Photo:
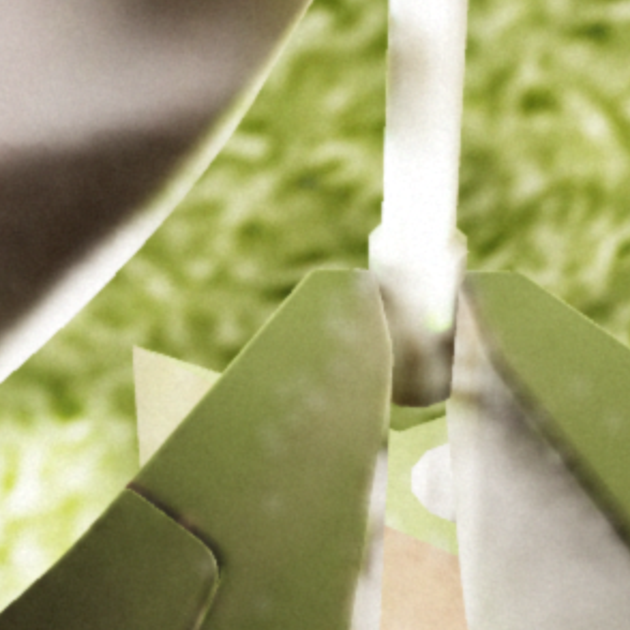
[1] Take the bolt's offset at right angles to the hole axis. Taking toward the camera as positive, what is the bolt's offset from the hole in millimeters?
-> 3.6 mm

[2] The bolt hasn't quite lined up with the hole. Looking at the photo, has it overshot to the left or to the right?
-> It has overshot to the left.
